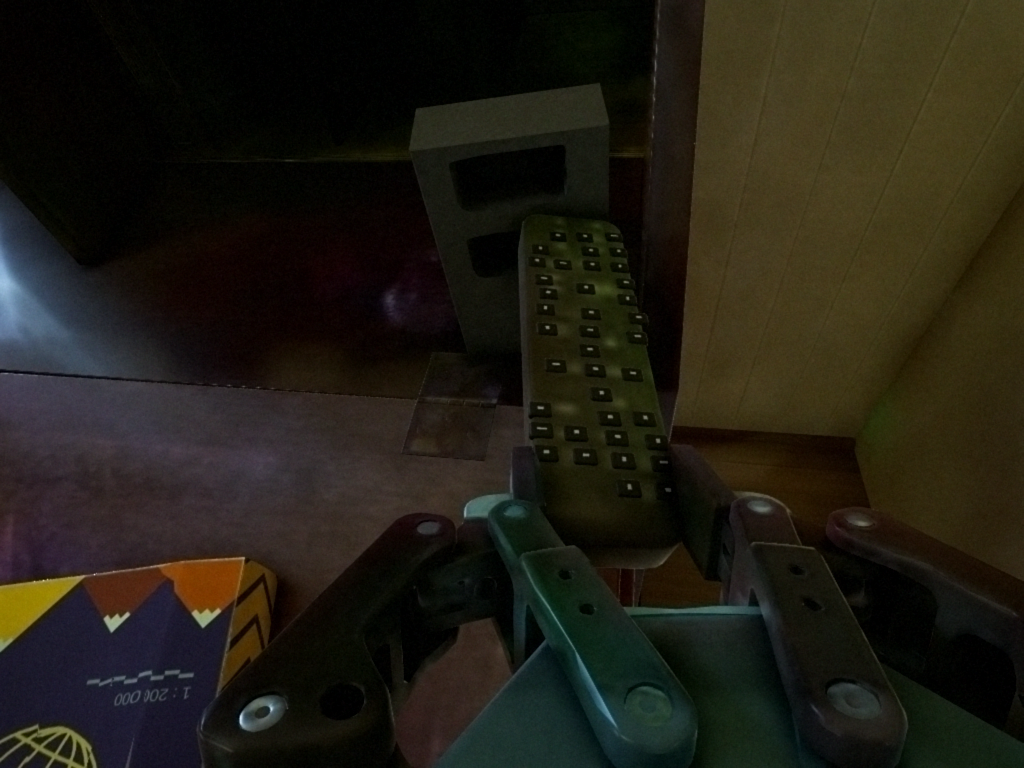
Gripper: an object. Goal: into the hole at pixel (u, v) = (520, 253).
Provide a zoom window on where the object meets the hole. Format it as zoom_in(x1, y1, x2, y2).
zoom_in(320, 30, 850, 560)
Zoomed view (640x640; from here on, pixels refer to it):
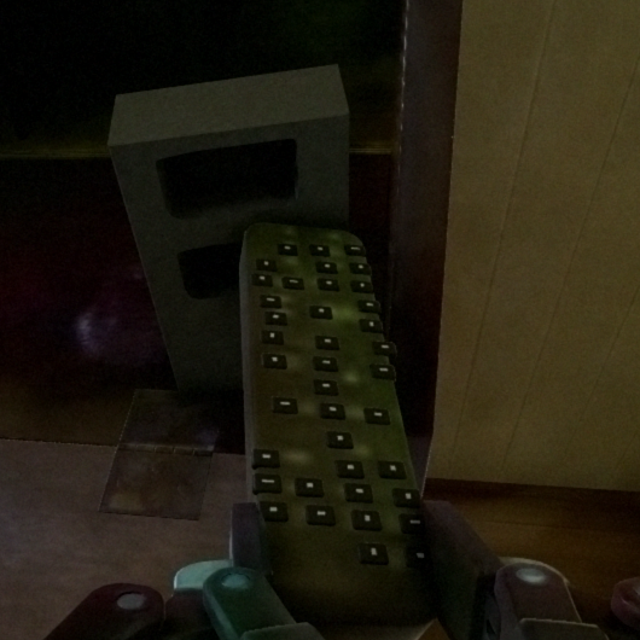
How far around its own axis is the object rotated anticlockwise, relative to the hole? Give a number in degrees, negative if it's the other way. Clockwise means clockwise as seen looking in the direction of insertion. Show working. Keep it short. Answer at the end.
Across its leading end, its midline runs from [249, 241] to [345, 250]
Matched to the hole, that would run from [249, 251] to [347, 240]
So it's rolled about 15° clockwise
=> -15
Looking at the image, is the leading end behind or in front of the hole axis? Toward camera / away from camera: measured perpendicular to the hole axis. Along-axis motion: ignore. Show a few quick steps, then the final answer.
Leading end at [298, 246], hole at [242, 269]
Gap along the axis ≈ 2.1 mm
Pushed straight in, it lands at [297, 242]
Its miss has a component of 21.4 px toward the viewer
Scale that way ≈ 2.25 px/mm
Offset = 21.4 / 2.25 = 9.5 mm
=> In front
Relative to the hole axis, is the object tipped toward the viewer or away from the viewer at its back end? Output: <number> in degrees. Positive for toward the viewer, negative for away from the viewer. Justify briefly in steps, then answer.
If it were straight, the object would be seen about 38° from end-on
It's seen about 37° from end-on
Its back end leans 38 - 37 = 1° toward the viewer, so its leading end points away from the viewer
=> 1
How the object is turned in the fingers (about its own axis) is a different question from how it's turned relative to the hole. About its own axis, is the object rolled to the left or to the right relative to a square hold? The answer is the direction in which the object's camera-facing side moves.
Right
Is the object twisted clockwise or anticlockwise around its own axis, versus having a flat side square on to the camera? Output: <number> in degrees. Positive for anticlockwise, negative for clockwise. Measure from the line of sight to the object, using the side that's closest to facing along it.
-18
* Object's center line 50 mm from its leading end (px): [310, 345]
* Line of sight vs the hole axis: 39°
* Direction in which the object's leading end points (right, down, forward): [-0.02, -0.78, 0.63]
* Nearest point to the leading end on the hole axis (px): [242, 273]
